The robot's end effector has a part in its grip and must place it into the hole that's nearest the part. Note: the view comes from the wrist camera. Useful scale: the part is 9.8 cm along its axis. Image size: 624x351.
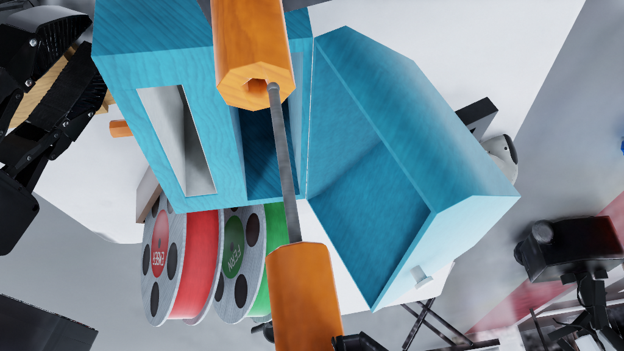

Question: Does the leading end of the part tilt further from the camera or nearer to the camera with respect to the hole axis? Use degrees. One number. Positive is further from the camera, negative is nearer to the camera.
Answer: 0
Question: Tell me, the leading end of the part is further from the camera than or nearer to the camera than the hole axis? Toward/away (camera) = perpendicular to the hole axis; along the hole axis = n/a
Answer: nearer
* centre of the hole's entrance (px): (256, 88)
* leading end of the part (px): (272, 83)
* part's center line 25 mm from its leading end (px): (284, 163)
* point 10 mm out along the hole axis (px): (260, 116)
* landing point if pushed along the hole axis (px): (269, 61)
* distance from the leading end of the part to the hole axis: 12 mm
